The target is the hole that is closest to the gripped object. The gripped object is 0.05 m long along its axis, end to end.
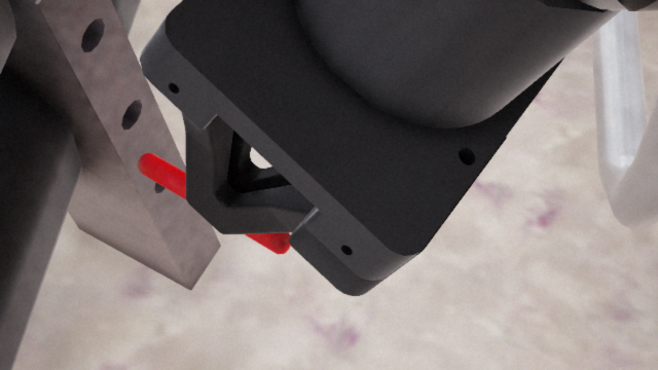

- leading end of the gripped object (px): [141, 160]
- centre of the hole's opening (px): [131, 114]
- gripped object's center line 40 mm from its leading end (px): [259, 229]
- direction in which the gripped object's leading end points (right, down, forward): [-0.82, -0.46, 0.35]
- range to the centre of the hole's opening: 38.3 cm
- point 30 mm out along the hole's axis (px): [223, 161]
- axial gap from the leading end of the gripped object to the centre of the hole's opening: 0.0079 m
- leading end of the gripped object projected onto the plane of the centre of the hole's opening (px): [117, 147]
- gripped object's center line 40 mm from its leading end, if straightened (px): [264, 224]
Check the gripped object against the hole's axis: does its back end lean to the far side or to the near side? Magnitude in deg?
near side, 3 deg
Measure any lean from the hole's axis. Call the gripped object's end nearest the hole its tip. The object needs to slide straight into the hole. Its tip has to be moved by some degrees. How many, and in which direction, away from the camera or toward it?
3 degrees, toward the camera.
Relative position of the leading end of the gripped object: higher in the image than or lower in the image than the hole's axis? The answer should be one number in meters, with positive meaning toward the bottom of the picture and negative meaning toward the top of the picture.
0.0097
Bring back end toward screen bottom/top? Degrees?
Toward screen top, 3°
